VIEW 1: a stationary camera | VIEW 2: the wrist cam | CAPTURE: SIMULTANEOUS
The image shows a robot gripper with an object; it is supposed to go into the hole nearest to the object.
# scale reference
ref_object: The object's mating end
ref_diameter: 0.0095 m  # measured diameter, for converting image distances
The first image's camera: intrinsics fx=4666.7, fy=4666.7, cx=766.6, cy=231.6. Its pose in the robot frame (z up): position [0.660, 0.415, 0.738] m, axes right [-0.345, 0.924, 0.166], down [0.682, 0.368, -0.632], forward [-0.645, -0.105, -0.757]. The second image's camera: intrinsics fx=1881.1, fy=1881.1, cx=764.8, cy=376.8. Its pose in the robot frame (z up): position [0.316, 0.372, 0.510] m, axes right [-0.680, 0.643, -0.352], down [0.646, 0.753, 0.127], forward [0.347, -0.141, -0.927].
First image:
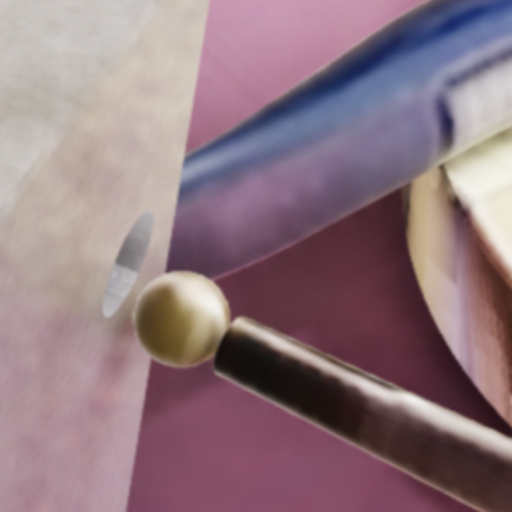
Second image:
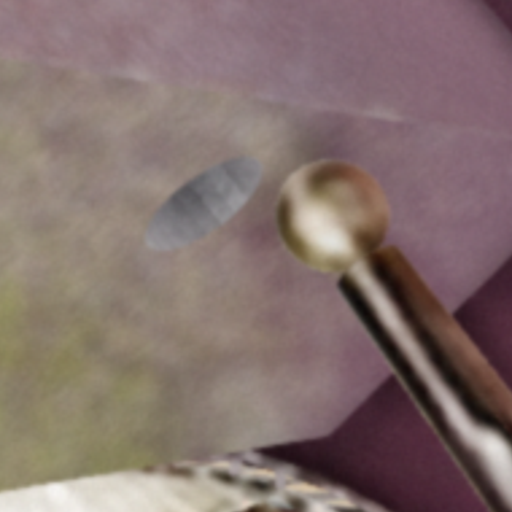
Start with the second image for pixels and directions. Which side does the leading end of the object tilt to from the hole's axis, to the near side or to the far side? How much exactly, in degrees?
Near side, 3 deg

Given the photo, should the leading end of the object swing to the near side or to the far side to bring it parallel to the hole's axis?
Far side

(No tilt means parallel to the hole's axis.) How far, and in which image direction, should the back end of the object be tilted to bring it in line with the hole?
2° to the right

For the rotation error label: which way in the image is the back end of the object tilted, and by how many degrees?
Left, 2°

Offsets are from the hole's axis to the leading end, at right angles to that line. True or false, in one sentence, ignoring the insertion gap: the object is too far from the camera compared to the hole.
True, it is too far from the camera.

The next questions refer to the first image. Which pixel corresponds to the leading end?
(139, 299)

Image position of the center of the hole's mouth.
(128, 263)

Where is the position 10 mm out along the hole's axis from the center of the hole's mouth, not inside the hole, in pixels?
(222, 301)

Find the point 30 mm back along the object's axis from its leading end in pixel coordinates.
(408, 427)

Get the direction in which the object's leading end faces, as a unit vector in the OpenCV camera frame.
[-0.90, -0.42, 0.13]

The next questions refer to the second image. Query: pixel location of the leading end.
(299, 172)

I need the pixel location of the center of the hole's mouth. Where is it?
(204, 204)

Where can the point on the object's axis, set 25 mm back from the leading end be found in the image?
(474, 403)

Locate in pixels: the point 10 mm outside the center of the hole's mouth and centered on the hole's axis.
(279, 296)

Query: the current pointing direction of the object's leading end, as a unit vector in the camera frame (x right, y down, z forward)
[-0.61, -0.79, 0.10]

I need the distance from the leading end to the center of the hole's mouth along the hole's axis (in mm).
0.1 mm

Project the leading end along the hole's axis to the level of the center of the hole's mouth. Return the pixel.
(299, 171)

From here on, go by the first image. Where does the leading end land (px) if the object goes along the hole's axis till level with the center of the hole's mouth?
(138, 298)
